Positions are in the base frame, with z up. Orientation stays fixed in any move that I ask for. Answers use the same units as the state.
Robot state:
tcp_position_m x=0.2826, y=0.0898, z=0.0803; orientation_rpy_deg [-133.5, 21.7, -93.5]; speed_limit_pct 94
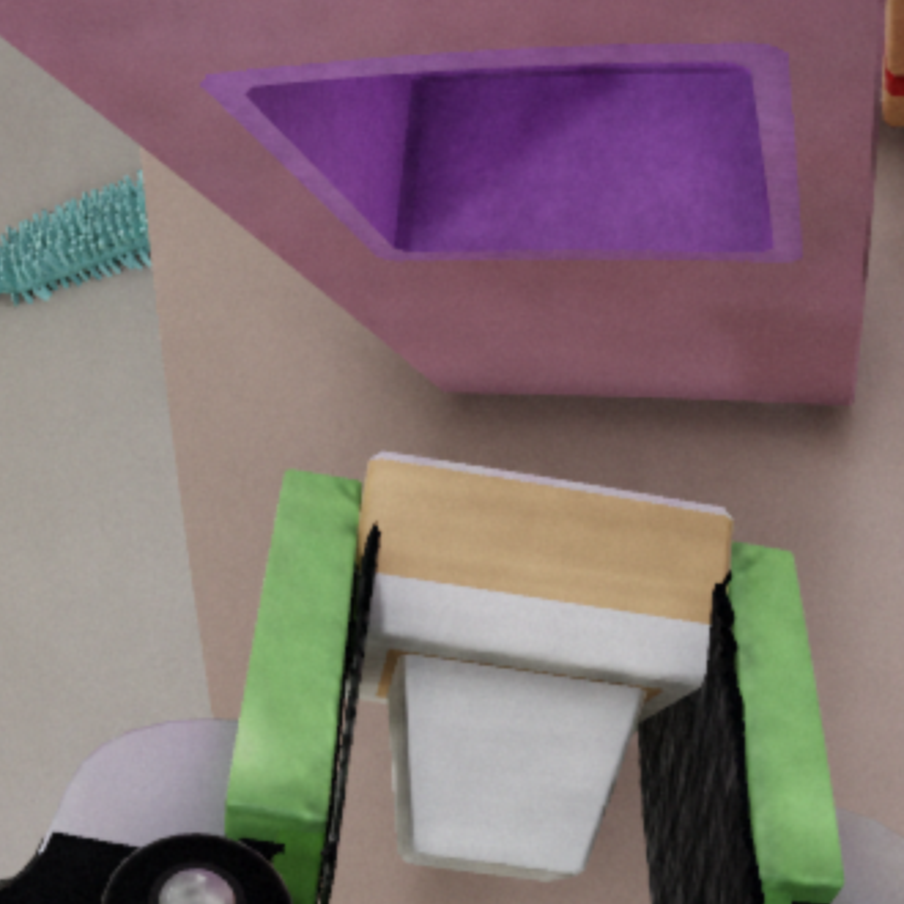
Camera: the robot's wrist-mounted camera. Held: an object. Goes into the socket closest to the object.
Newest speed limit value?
94%
